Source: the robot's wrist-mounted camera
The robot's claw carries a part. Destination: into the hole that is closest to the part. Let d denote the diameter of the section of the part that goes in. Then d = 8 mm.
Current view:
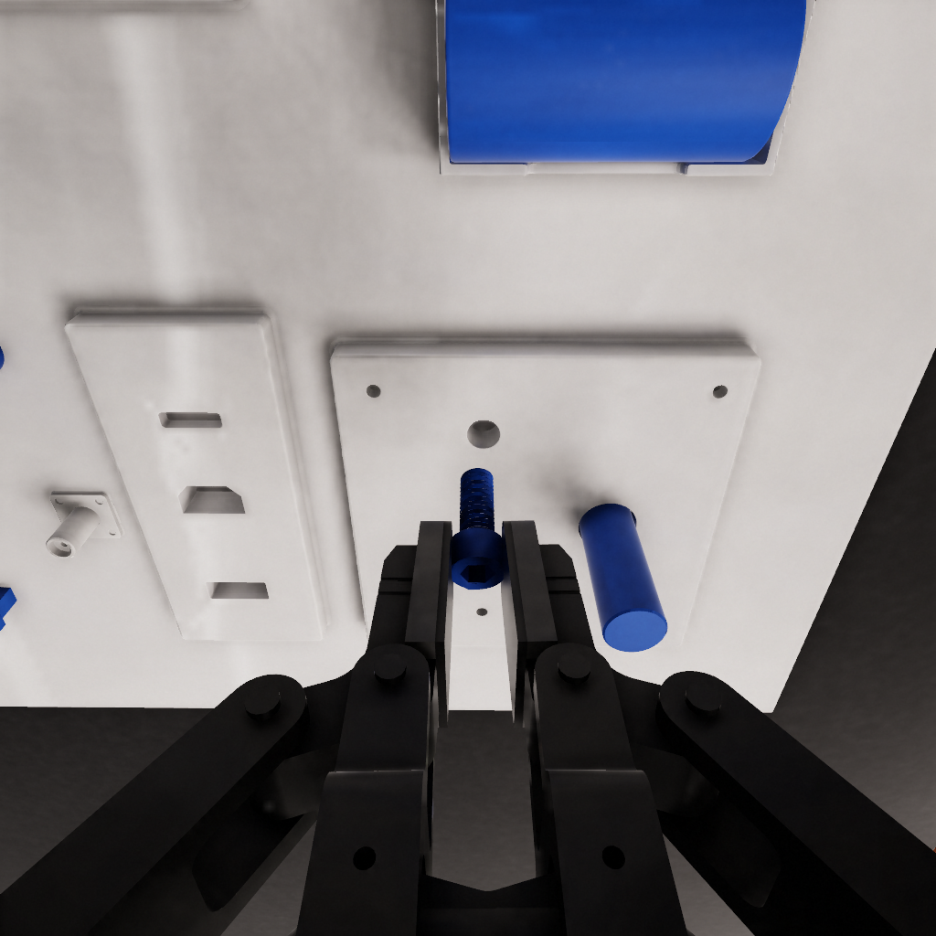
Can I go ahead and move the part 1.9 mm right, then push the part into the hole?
No. Tilt the part's tail end 11° toward the camera, pivoting on its leading end. Then make that move, and slide it straight in.
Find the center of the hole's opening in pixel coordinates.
(483, 434)
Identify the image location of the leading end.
(476, 478)
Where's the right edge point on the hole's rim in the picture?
(499, 434)
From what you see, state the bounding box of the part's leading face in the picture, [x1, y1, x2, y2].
[460, 467, 493, 489]
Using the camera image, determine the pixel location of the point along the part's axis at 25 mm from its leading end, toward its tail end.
(477, 561)
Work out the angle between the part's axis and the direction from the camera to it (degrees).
47°
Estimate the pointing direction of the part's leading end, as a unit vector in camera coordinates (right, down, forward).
[0.01, -0.72, 0.70]
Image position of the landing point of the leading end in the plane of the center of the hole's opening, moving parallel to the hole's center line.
(476, 434)
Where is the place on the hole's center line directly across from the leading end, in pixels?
(484, 478)
